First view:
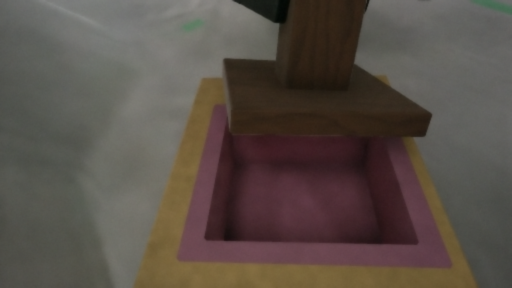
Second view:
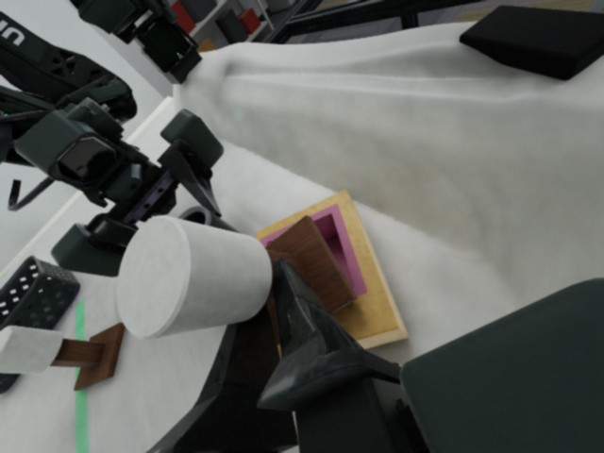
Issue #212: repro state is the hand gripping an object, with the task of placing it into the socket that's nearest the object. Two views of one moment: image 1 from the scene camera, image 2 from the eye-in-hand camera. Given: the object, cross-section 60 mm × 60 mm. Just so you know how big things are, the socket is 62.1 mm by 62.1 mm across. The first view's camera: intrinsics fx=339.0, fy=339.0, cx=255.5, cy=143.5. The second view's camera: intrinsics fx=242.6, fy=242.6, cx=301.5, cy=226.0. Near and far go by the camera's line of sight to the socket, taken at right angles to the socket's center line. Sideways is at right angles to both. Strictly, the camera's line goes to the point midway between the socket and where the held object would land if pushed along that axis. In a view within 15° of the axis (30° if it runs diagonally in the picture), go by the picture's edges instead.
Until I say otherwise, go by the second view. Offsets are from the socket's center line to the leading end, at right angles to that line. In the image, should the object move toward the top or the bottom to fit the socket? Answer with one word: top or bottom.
top
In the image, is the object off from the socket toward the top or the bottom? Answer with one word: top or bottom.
bottom
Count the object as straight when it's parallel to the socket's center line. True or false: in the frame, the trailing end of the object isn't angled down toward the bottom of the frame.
False
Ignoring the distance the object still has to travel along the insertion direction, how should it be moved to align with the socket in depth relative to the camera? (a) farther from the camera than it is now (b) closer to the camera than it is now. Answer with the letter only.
a
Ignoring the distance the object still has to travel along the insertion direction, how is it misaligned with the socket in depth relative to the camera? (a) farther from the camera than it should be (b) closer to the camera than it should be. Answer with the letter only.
b
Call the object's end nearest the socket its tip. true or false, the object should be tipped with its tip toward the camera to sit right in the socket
true
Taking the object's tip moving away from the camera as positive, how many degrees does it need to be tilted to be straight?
-9°
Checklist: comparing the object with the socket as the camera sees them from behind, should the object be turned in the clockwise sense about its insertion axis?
Yes
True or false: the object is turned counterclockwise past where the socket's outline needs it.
True
